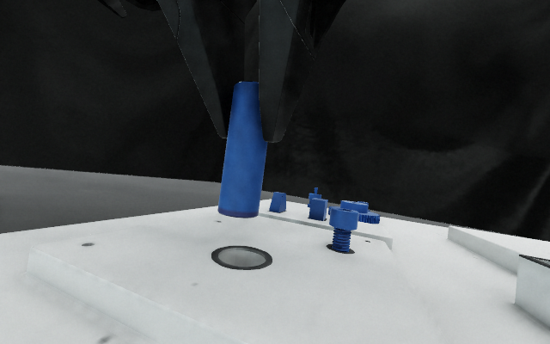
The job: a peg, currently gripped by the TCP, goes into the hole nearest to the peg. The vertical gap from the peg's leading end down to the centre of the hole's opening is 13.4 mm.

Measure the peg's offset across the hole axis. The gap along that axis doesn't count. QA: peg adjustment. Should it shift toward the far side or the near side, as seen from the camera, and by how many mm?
Near side, 8.1 mm
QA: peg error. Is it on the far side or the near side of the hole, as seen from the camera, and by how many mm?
Far side, 8.1 mm
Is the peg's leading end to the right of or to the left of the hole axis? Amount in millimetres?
left, 3.8 mm
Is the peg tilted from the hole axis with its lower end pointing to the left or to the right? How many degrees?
0 degrees
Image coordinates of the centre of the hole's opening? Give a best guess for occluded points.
(242, 256)
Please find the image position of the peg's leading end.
(238, 213)
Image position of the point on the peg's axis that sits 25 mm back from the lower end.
(246, 151)
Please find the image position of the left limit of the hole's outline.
(218, 254)
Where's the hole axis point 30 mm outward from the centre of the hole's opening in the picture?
(253, 173)
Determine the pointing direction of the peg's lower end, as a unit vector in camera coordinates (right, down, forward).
[-0.13, 0.99, -0.02]
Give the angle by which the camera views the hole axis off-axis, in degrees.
69 degrees
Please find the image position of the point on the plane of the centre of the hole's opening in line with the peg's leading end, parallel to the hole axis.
(233, 247)
